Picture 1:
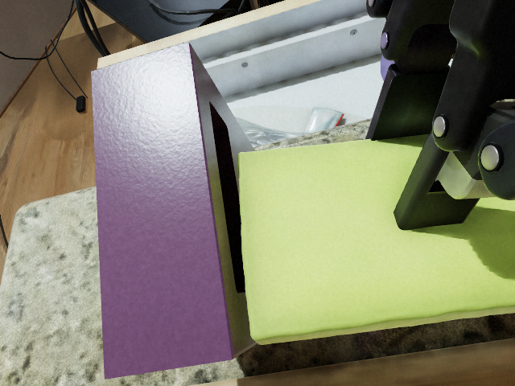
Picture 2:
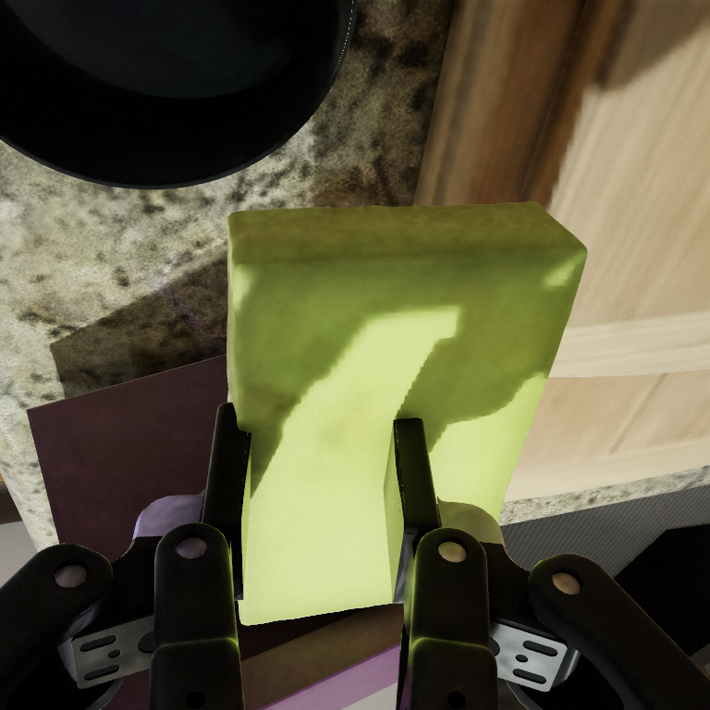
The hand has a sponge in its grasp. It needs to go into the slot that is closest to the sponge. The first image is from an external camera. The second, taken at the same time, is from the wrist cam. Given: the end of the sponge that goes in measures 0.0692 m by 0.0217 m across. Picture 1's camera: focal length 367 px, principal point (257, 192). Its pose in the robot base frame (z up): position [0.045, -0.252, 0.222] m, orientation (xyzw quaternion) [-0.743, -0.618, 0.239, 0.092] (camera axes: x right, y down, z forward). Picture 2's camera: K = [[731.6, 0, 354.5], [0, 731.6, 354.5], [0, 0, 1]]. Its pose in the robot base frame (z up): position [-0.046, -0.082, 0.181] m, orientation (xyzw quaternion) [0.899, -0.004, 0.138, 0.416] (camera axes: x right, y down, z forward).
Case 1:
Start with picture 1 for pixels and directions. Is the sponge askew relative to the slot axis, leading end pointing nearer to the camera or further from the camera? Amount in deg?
8° nearer
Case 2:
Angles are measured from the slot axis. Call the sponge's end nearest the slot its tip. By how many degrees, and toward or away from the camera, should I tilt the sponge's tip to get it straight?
8 degrees, away from the camera.
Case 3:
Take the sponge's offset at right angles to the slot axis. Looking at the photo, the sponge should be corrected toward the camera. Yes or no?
No
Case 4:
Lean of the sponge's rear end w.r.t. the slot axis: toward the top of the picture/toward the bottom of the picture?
Down
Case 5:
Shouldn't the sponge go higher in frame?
Yes
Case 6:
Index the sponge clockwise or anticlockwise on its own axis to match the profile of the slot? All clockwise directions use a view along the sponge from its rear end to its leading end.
Anticlockwise
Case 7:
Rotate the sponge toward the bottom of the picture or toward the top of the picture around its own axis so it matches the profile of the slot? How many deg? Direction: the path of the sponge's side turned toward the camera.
13° down
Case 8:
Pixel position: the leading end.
(243, 244)
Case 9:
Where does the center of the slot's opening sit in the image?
(231, 196)
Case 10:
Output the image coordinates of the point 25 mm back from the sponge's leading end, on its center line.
(311, 236)
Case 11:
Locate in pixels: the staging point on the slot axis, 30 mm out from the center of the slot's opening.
(306, 179)
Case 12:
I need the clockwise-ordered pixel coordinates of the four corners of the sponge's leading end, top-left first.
(233, 151), (239, 179), (253, 346), (247, 338)
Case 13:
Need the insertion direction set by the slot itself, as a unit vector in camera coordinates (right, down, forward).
[-0.96, 0.22, 0.16]
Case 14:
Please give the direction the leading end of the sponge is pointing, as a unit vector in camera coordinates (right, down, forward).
[-0.99, 0.12, 0.02]
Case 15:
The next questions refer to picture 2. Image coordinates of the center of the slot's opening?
(283, 593)
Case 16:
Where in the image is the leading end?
(356, 578)
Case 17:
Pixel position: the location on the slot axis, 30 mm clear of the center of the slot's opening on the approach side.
(287, 545)
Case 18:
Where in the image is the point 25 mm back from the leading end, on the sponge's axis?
(364, 524)
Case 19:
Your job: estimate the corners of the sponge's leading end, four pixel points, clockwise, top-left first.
(234, 567), (452, 533), (476, 591), (243, 632)
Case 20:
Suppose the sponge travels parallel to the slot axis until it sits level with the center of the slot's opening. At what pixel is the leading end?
(355, 582)
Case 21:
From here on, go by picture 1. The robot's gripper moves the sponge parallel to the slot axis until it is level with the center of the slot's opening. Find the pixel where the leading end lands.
(235, 246)
